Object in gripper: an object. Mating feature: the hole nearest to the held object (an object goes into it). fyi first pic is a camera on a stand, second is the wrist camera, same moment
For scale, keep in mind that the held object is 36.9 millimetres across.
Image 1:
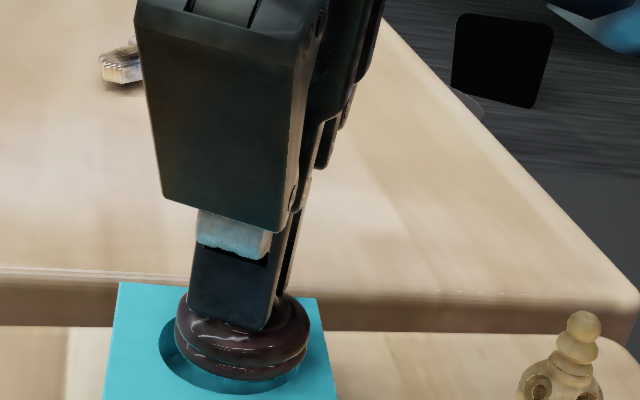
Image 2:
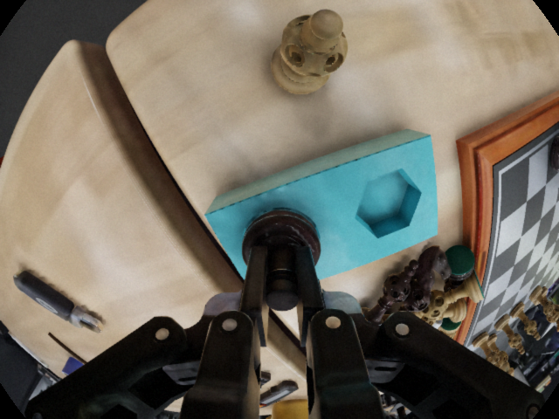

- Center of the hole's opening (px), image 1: [230, 347]
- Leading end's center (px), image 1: [239, 343]
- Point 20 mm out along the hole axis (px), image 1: [240, 287]
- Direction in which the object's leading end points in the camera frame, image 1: [-0.19, 0.88, 0.43]
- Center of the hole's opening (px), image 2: [281, 243]
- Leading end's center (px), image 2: [281, 242]
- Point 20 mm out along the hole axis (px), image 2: [281, 269]
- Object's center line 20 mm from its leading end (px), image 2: [281, 268]
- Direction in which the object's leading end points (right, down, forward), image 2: [0.00, -0.43, 0.90]
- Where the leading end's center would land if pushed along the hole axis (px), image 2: [281, 239]
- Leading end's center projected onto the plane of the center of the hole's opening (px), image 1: [238, 350]
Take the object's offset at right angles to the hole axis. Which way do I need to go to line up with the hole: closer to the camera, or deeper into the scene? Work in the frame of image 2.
Deeper into the scene.
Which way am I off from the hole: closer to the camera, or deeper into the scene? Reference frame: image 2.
Closer to the camera.
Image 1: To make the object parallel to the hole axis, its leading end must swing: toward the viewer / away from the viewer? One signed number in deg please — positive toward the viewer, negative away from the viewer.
0
